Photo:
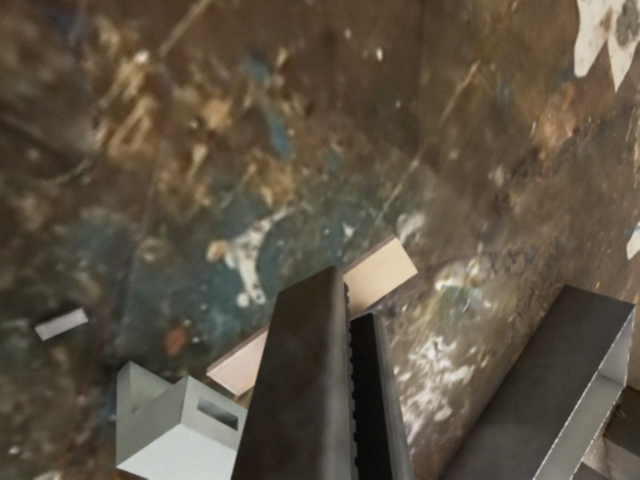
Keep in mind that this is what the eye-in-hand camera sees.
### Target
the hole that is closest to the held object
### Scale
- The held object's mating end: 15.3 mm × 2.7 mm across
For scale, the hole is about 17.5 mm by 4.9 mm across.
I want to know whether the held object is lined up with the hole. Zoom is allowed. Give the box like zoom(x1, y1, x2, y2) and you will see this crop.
zoom(150, 330, 290, 470)
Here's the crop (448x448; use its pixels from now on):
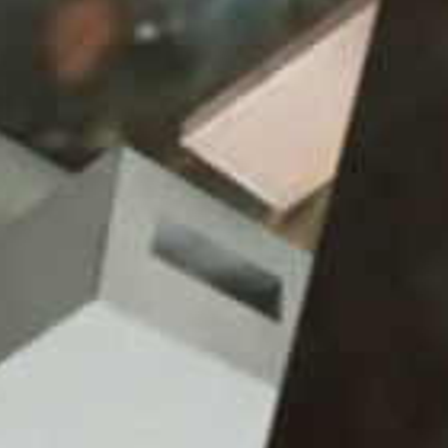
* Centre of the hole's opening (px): (219, 267)
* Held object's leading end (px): (232, 168)
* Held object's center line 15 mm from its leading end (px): (343, 90)
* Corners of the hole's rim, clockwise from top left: (156, 208), (281, 279), (280, 324), (150, 254)
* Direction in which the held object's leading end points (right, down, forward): [-0.80, 0.59, 0.14]
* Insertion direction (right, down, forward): [-0.80, 0.59, 0.16]
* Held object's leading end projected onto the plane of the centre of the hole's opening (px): (206, 186)
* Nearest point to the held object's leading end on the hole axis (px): (247, 249)

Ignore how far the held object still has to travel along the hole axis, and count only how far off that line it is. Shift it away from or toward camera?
Toward

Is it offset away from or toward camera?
Away

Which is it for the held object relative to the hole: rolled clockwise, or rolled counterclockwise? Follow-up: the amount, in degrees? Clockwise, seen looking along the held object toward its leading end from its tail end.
Clockwise, 1°
